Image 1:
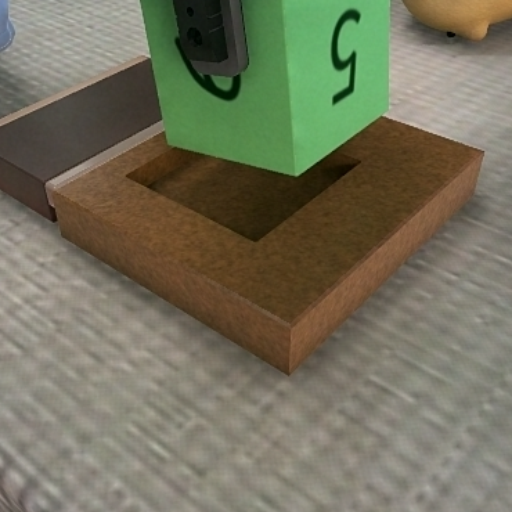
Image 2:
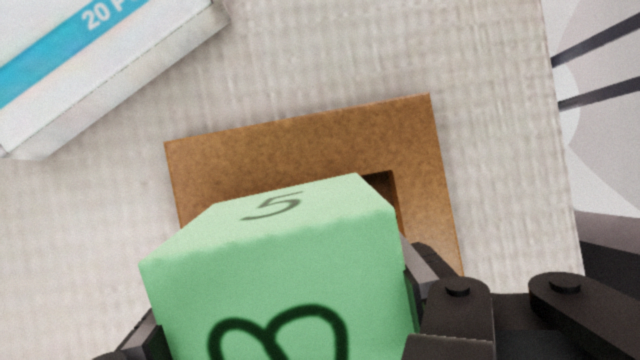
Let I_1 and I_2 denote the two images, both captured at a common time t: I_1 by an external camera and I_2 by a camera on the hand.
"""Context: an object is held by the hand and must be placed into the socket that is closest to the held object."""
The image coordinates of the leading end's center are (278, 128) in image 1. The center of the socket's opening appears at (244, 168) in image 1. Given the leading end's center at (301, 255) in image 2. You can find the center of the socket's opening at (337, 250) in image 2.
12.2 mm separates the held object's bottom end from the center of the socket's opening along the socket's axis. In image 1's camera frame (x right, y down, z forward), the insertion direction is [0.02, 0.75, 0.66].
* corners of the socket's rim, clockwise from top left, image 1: (124, 175), (235, 111), (362, 161), (255, 242)
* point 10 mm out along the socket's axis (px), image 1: (244, 147)
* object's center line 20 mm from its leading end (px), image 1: (274, 80)
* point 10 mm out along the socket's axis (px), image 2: (339, 255)
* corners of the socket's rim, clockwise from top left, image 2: (255, 196), (392, 169), (418, 304), (282, 332)
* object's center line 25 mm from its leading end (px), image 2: (299, 280)
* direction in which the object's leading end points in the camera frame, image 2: [-0.03, -0.16, 0.99]
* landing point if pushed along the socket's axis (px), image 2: (301, 249)
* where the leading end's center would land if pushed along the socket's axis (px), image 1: (277, 154)
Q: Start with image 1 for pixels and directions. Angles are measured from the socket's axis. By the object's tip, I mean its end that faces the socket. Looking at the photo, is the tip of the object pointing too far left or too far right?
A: It's pointing too far right.
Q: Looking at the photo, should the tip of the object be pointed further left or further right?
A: It should be pointed further left.
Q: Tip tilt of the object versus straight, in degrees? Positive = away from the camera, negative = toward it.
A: -6°
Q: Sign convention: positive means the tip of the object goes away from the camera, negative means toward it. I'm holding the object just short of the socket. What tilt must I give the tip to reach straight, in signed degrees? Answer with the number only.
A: 6
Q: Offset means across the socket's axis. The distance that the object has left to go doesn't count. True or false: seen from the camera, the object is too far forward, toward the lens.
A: False
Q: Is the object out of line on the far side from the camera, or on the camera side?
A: On the far side from the camera, 11 mm.
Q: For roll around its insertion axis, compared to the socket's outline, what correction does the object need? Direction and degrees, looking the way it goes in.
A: Clockwise 2°
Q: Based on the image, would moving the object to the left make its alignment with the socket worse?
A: No
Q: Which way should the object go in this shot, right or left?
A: It should go left.
